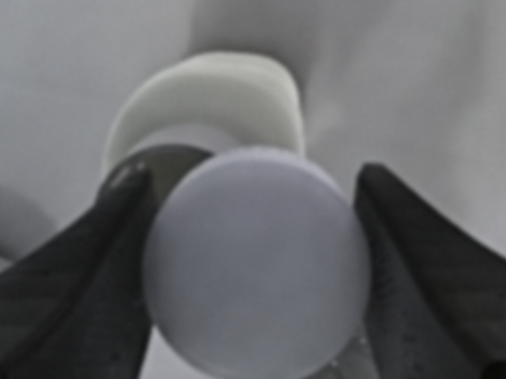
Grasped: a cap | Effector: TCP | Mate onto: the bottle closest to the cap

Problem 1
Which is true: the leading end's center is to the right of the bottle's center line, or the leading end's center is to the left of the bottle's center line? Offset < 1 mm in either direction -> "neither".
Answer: right
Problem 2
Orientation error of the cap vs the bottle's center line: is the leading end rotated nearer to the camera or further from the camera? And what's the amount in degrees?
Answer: further, 6°
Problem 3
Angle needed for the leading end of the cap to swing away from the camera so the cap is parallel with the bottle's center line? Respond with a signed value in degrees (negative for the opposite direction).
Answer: -6
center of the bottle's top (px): (175, 226)
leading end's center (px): (258, 247)
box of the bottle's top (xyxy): [91, 143, 259, 305]
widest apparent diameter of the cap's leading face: 202 px
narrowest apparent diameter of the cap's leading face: 199 px
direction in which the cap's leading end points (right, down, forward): [0.01, -0.05, 1.00]
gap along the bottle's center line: 3 mm
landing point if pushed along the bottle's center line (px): (258, 242)
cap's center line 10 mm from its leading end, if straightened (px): (255, 268)
